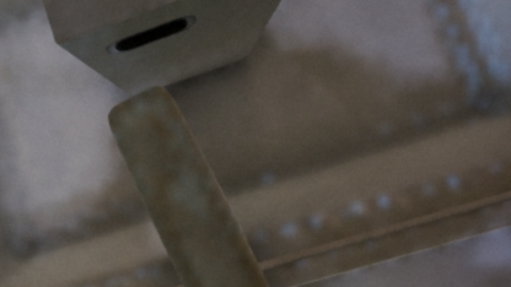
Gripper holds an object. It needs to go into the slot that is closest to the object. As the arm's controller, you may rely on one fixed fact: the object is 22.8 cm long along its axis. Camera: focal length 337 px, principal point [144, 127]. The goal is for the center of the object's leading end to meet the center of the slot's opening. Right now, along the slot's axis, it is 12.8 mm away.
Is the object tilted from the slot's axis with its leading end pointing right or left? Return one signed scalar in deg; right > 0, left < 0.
-8
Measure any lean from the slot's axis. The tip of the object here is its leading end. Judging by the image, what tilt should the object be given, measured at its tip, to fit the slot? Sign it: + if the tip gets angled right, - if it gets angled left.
8°
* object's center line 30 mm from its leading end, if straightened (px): [177, 235]
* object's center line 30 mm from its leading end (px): [198, 231]
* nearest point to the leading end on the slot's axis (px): [168, 89]
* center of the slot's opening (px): [151, 36]
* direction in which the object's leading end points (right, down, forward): [-0.42, -0.88, 0.23]
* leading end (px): [133, 96]
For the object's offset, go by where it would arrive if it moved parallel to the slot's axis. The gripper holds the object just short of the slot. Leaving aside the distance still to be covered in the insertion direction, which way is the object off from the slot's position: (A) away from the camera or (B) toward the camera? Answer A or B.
B
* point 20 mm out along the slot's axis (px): [178, 119]
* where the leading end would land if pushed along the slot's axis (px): [115, 40]
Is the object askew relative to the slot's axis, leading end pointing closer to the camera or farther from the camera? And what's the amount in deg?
farther, 8°
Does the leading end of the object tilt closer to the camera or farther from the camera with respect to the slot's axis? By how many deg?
farther, 8°
